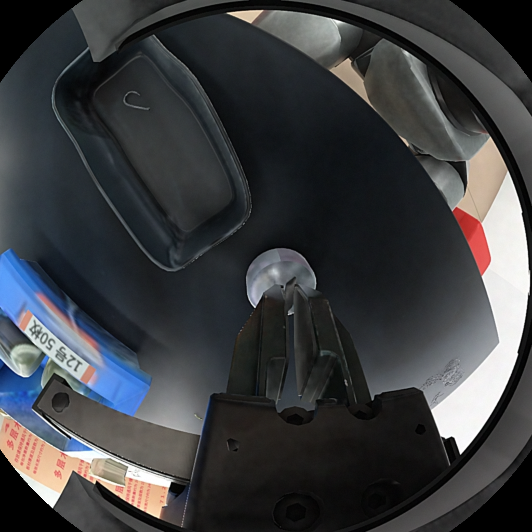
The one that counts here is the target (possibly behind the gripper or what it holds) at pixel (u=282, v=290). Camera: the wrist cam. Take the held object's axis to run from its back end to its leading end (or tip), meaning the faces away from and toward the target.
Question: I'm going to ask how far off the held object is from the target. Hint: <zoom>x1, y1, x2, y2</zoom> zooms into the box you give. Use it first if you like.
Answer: <zoom>210, 200, 360, 350</zoom>
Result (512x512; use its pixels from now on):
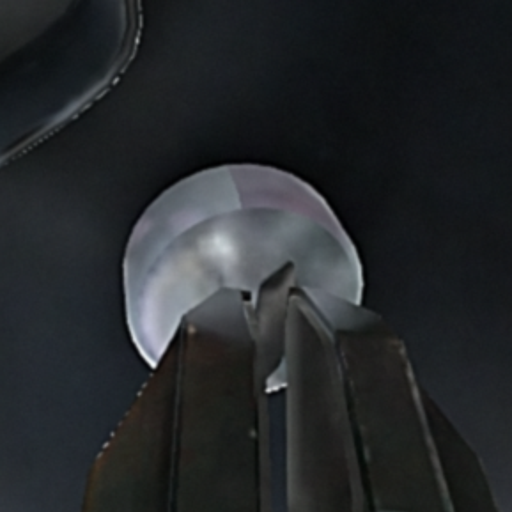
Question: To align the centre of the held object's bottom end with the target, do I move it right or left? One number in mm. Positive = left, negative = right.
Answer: 2.6
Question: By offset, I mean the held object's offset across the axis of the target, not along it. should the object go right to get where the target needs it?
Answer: no
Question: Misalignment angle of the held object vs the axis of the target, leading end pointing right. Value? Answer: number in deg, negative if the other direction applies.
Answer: 0.8
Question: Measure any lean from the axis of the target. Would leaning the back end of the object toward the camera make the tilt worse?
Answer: Yes
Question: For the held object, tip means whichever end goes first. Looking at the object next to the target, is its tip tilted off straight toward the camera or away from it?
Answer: Its tip is tilted off away from the camera.
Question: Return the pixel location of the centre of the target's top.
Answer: (249, 308)
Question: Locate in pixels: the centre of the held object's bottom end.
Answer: (272, 320)
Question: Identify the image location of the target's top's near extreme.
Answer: (212, 208)
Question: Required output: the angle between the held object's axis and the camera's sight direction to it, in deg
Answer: 15.5
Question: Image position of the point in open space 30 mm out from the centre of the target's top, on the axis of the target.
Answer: (294, 444)
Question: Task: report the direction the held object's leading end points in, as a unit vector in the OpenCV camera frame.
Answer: [0.02, -0.13, 0.99]
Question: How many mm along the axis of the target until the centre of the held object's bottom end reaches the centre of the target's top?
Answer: 4.6 mm
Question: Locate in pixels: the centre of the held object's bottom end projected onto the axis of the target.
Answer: (254, 325)
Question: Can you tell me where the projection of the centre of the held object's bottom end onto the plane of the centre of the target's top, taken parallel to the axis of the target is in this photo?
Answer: (265, 303)
